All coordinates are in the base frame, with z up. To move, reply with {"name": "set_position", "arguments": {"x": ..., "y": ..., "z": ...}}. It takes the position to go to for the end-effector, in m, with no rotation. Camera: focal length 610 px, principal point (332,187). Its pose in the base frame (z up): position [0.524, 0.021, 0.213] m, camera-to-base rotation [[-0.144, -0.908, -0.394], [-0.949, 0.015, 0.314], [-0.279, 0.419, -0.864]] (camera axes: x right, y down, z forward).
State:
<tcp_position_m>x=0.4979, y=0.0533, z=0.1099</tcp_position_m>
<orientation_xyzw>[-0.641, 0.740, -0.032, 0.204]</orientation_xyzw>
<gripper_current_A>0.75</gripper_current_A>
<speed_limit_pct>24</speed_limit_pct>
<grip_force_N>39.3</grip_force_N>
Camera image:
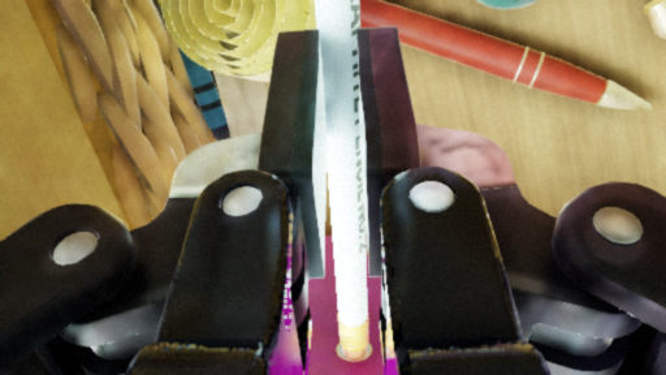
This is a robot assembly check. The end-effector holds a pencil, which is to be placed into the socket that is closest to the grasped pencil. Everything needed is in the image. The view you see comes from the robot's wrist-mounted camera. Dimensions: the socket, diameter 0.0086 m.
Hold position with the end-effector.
{"name": "set_position", "arguments": {"x": 0.4979, "y": 0.0533, "z": 0.1099}}
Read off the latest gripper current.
0.75 A
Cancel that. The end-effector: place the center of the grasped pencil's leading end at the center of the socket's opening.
{"name": "set_position", "arguments": {"x": 0.4963, "y": 0.0545, "z": 0.1070}}
